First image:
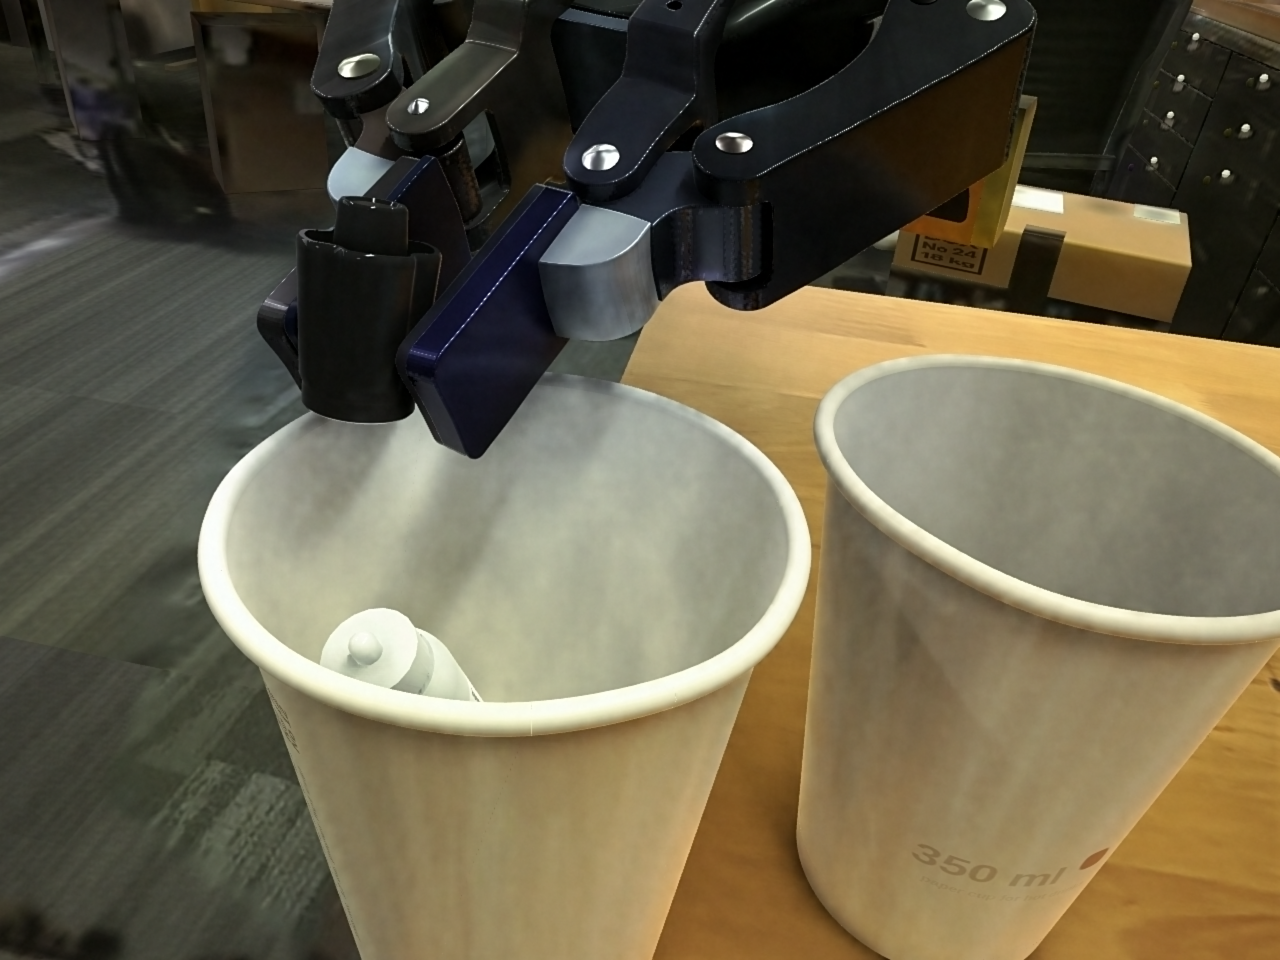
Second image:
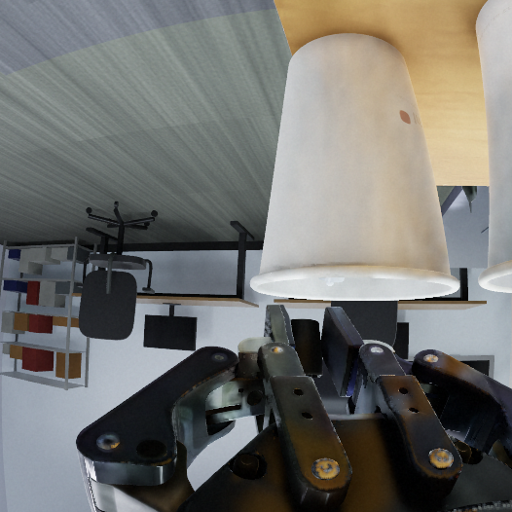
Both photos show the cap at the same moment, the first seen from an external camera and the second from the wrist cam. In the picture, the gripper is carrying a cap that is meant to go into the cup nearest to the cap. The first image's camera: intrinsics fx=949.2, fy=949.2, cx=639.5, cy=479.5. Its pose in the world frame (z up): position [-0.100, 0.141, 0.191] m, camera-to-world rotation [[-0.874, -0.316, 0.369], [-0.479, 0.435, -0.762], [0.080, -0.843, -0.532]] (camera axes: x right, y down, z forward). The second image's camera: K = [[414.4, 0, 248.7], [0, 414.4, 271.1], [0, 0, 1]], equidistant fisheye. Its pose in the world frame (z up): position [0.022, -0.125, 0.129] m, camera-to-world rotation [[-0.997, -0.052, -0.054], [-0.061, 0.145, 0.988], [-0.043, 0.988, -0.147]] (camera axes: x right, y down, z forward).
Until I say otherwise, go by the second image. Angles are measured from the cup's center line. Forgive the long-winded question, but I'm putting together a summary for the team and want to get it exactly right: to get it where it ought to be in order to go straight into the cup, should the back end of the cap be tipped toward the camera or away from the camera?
Away

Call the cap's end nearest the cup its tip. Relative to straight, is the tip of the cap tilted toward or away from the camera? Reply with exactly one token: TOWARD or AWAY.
AWAY

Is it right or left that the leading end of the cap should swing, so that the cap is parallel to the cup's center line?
right

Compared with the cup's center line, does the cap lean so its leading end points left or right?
left

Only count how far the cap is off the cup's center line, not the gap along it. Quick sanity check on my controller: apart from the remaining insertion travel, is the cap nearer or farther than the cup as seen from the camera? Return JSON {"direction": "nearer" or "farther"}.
{"direction": "farther"}

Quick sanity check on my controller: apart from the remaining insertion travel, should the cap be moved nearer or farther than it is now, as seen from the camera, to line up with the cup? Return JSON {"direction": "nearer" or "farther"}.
{"direction": "nearer"}
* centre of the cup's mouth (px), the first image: (519, 498)
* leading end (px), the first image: (358, 405)
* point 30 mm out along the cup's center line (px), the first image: (522, 311)
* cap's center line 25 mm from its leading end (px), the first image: (371, 229)
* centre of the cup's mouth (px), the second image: (355, 291)
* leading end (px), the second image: (301, 322)
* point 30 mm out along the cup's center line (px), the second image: (353, 363)
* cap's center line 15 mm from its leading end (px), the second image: (301, 356)
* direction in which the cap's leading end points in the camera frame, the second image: [0.03, -0.94, 0.35]
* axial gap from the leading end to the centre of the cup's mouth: 13.3 mm
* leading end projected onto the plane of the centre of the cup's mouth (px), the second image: (302, 291)
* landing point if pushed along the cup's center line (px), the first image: (365, 484)
